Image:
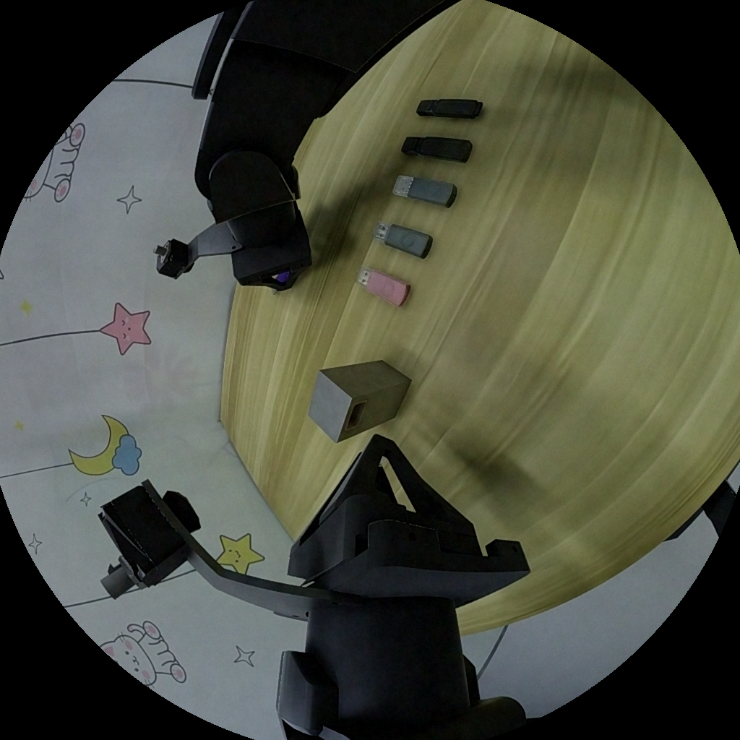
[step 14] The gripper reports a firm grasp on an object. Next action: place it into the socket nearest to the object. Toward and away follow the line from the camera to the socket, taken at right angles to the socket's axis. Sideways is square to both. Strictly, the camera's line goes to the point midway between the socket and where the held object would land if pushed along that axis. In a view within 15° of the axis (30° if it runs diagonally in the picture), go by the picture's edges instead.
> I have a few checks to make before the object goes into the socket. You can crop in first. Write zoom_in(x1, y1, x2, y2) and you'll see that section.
zoom_in(300, 390, 400, 490)
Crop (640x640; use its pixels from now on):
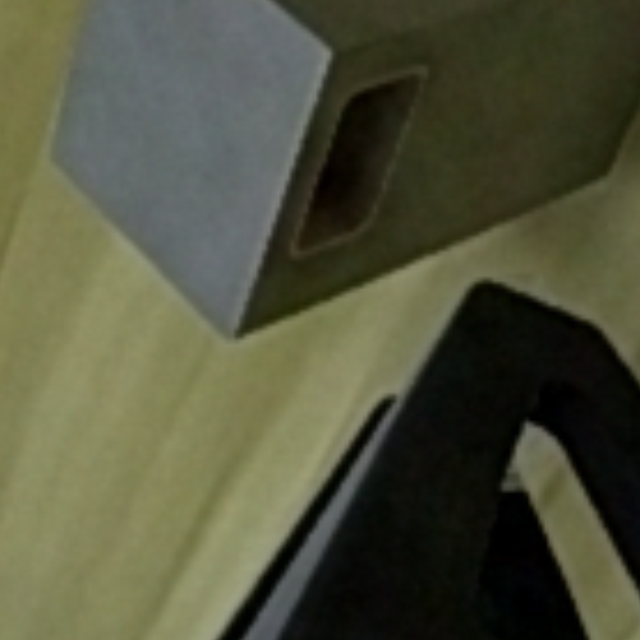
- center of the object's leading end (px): [474, 326]
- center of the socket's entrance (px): [358, 163]
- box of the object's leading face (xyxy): [406, 270, 544, 379]
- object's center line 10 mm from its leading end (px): [520, 401]
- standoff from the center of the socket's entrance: 16 mm
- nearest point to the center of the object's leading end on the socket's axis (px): [470, 260]
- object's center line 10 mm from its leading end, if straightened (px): [545, 387]
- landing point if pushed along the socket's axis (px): [369, 233]

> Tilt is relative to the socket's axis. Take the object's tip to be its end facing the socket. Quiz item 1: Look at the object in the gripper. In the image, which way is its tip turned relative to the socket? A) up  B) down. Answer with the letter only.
A

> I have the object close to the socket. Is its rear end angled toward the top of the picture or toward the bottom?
Bottom

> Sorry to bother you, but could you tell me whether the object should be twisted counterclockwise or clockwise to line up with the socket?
Counterclockwise

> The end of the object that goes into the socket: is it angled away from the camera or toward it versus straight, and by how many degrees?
Away from the camera, 9°

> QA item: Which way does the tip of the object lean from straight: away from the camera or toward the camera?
The tip leans 9° away from the camera.

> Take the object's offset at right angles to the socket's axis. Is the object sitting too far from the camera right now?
Yes

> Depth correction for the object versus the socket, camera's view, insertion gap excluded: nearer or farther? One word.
nearer
